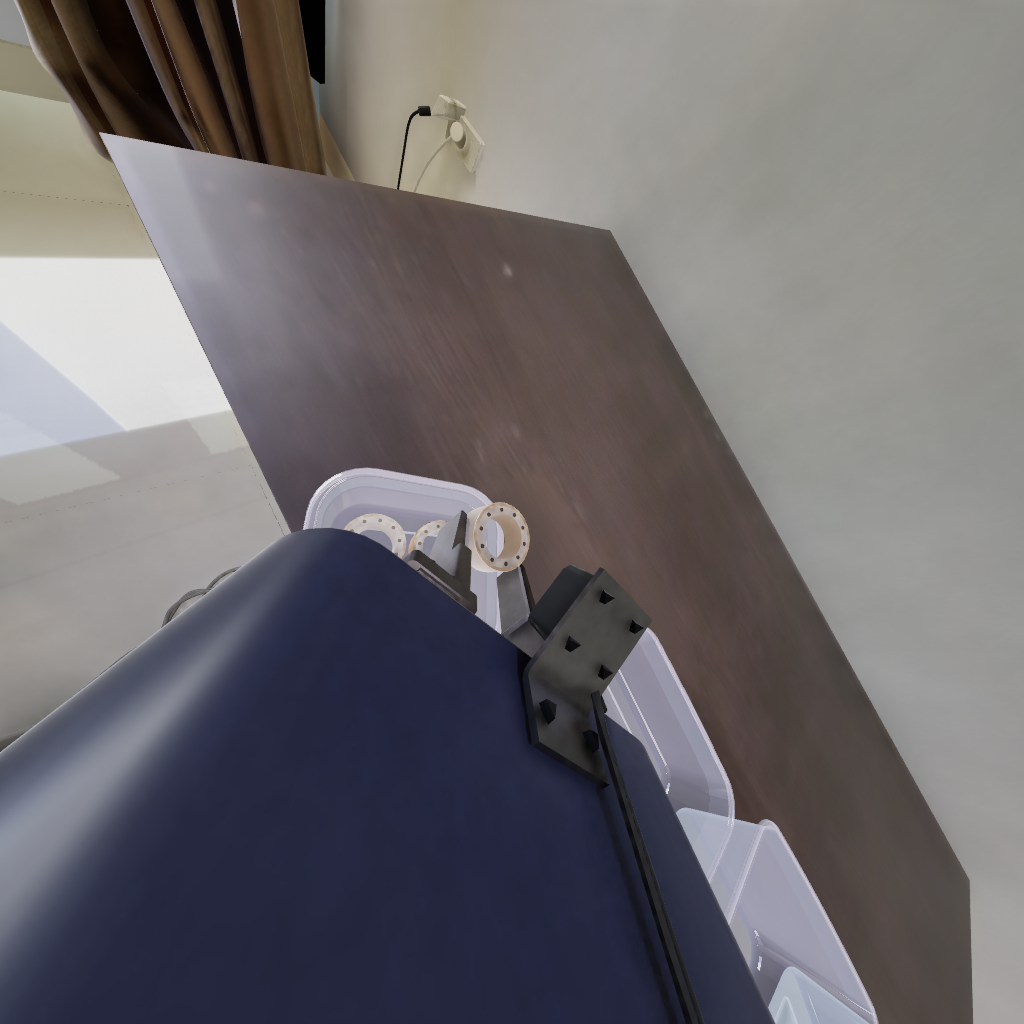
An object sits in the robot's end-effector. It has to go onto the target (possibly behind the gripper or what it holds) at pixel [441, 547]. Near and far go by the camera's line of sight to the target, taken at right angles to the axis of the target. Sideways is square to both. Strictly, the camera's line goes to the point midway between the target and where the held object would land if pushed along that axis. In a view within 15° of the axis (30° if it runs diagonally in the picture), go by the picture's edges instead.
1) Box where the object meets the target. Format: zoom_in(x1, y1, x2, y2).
zoom_in(370, 440, 570, 640)
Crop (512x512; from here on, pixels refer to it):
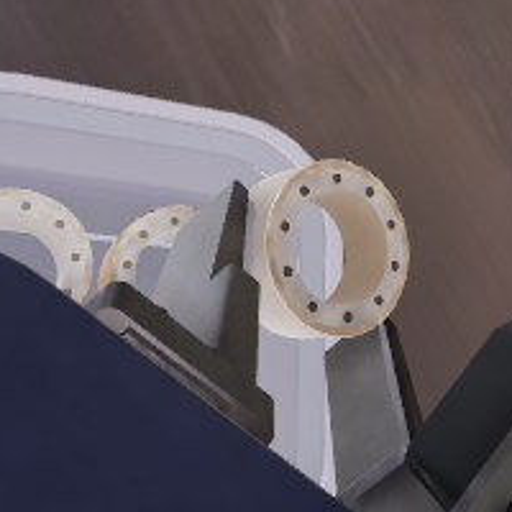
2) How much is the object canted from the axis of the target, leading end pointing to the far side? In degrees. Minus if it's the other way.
-5
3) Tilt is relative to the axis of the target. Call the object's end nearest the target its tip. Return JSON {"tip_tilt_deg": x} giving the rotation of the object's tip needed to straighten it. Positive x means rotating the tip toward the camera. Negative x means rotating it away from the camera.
{"tip_tilt_deg": -5}
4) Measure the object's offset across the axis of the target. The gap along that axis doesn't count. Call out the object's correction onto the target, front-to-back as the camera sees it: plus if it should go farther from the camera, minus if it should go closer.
-13.1 mm
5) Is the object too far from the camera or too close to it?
Too far from the camera, by 13.1 mm.
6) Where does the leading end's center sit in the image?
[299, 253]
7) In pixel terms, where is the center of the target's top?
[183, 274]
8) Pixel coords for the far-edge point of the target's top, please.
[242, 241]
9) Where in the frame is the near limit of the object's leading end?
[235, 295]
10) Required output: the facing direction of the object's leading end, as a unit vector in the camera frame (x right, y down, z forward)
[-0.61, 0.16, 0.78]
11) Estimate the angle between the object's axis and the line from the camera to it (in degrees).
33°
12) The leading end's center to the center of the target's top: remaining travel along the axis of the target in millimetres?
44.8 mm
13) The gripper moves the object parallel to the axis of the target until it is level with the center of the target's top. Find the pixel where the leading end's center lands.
[239, 284]
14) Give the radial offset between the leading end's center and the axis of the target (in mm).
17.0 mm
